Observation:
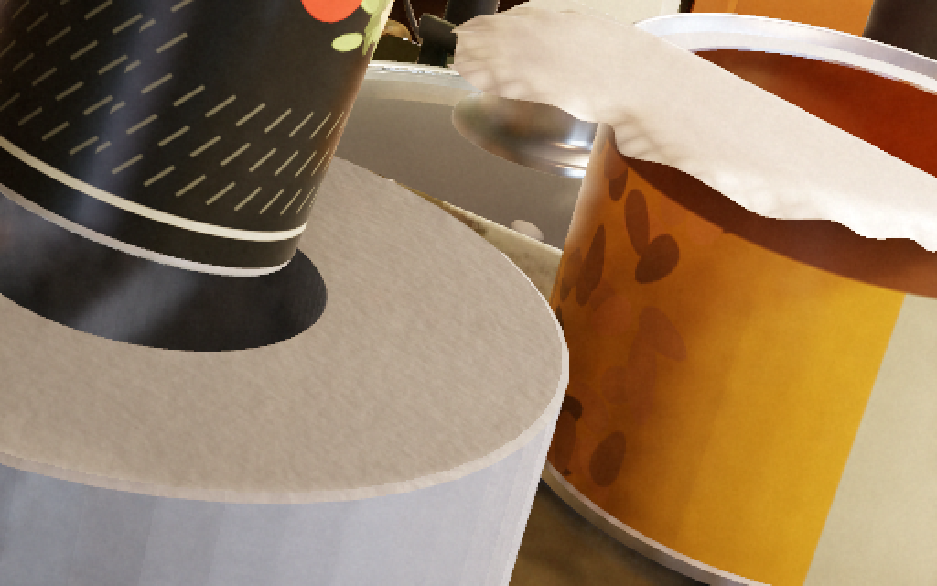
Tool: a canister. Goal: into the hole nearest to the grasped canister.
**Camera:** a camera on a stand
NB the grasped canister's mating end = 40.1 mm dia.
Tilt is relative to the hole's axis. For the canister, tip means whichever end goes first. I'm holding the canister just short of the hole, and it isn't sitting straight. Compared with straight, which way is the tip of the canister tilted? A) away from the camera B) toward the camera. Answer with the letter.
B

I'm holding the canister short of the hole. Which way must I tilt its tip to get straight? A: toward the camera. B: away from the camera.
B

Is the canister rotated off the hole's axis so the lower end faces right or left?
left

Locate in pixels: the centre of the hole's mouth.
(144, 259)

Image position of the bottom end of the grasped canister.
(124, 195)

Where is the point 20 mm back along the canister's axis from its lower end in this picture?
(187, 28)

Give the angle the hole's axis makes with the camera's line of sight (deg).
65°

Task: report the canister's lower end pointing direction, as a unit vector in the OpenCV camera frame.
[-0.38, 0.88, 0.27]

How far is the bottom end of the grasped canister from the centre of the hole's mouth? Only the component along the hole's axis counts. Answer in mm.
7 mm

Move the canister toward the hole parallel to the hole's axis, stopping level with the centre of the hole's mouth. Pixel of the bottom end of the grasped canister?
(114, 248)

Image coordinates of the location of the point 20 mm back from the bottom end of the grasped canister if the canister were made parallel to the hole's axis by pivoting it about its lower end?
(157, 26)
